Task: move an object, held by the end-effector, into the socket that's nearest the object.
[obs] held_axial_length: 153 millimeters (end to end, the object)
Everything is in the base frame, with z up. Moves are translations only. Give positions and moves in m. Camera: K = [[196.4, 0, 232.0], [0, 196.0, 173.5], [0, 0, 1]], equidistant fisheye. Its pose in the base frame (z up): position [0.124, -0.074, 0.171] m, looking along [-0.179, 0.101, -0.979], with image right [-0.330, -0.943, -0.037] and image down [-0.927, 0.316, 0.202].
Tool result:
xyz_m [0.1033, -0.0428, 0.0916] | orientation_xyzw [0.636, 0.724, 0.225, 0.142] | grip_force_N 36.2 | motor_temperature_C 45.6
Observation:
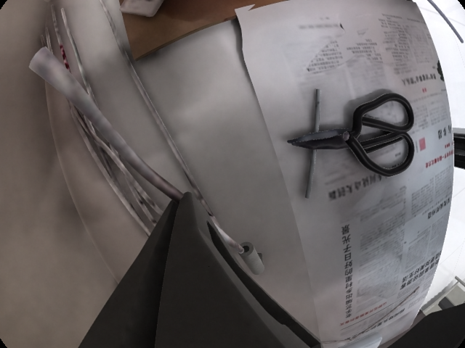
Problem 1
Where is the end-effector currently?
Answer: [0.1033, -0.0428, 0.0916]
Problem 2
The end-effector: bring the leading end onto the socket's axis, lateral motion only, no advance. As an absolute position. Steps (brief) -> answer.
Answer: Now at [0.1033, -0.0428, 0.0916]
Move by [0.0012, -0.0028, -0.0023]
x: 0.1033 + 0.0012 = 0.1045
y: -0.0428 - 0.0028 = -0.0456
z: 0.0916 - 0.0023 = 0.0893
=> [0.1045, -0.0456, 0.0893]
